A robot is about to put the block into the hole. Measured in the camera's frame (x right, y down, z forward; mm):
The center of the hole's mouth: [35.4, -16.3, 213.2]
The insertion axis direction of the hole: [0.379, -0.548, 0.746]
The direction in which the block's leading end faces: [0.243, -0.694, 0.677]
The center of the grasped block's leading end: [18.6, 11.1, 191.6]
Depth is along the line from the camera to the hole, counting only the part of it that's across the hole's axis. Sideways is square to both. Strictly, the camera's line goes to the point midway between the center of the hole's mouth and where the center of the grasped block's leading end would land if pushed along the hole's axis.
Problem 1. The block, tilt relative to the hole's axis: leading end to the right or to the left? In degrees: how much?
Left, 10°
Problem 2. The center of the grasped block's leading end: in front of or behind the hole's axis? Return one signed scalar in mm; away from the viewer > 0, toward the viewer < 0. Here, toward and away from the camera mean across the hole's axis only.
+9.7
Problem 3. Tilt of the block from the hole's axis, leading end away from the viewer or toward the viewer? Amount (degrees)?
Toward, 6°
